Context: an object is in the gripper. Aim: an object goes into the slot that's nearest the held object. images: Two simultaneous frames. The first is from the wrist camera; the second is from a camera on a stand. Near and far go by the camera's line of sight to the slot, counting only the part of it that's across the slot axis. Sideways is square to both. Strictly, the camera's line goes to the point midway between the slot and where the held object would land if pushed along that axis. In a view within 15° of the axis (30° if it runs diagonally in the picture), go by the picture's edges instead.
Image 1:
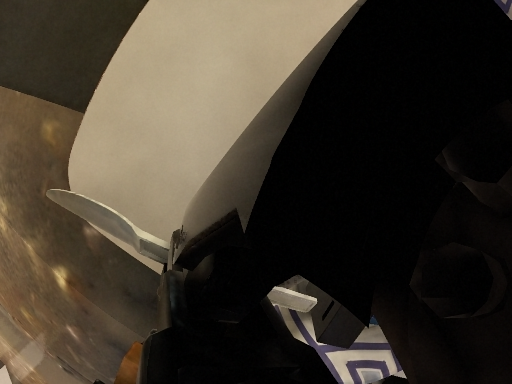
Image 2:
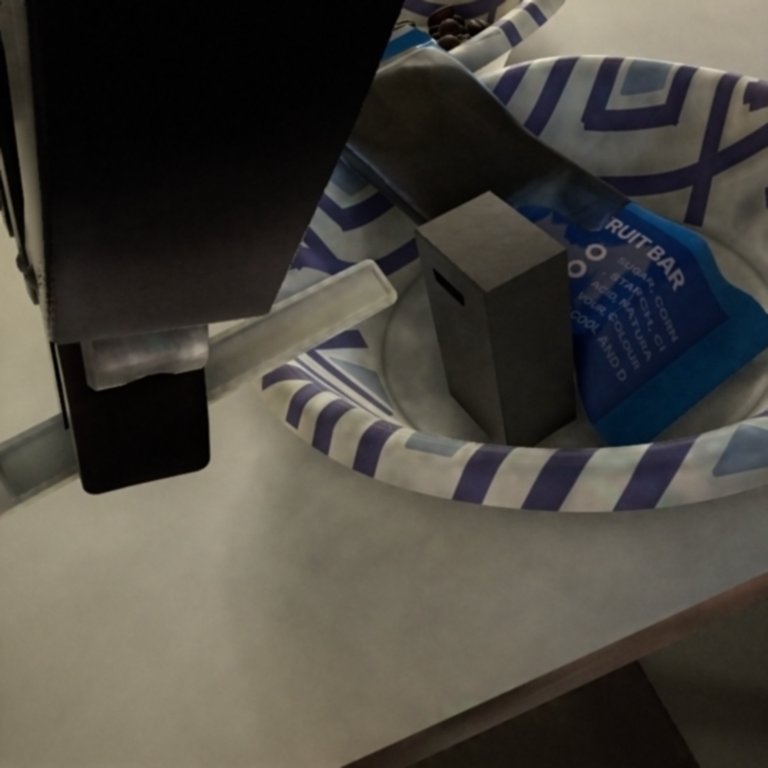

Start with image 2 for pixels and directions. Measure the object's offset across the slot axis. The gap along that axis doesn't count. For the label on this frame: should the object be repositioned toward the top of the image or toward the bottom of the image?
Bottom

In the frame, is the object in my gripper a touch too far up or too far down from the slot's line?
up

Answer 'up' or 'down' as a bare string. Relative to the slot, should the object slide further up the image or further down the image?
down

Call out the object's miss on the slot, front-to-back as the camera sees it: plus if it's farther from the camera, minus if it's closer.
-1.2 mm
